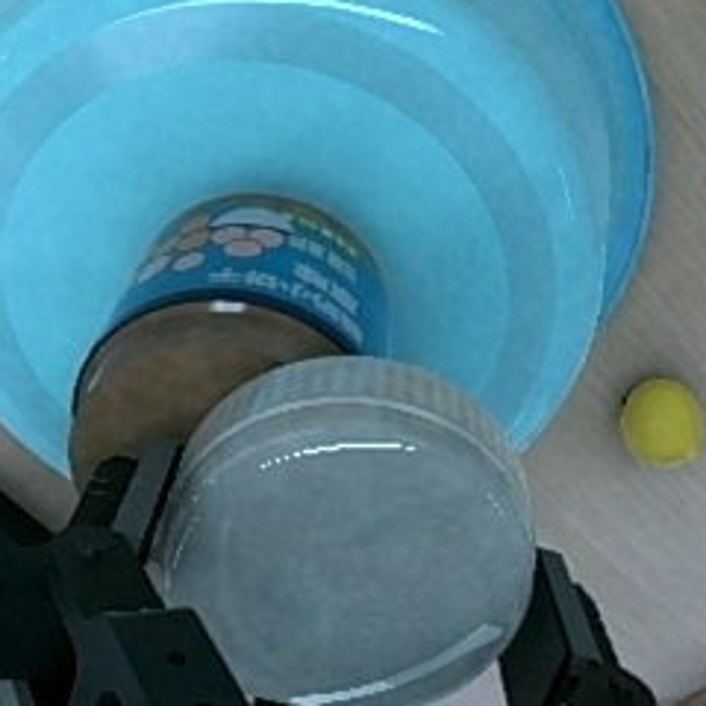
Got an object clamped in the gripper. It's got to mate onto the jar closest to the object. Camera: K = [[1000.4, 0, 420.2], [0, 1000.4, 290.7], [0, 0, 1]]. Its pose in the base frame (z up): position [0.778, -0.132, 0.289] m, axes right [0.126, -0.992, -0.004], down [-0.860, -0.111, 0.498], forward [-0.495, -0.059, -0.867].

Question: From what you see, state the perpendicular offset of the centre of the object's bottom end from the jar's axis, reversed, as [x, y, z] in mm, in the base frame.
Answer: [-1.6, 28.2, 0.0]

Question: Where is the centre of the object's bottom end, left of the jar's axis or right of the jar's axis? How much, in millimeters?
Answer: right, 27.9 mm

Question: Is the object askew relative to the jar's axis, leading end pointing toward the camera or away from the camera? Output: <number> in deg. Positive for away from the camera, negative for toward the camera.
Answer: 5

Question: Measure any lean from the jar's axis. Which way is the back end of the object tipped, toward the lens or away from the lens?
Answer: Toward the lens

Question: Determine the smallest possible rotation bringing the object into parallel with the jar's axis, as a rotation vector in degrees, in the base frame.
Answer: [-1, -5, 0]

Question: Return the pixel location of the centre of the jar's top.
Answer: (219, 471)

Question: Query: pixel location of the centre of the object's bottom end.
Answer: (352, 508)

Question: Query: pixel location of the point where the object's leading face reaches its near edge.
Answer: (385, 357)

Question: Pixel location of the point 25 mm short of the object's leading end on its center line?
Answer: (346, 595)

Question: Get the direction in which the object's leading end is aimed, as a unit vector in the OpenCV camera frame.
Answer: [-0.02, -0.42, 0.91]

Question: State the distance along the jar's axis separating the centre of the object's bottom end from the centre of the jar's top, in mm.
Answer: 8.9 mm

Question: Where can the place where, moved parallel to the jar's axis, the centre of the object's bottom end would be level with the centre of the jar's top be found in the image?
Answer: (355, 479)

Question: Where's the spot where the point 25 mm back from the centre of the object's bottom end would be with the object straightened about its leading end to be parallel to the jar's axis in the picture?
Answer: (343, 604)
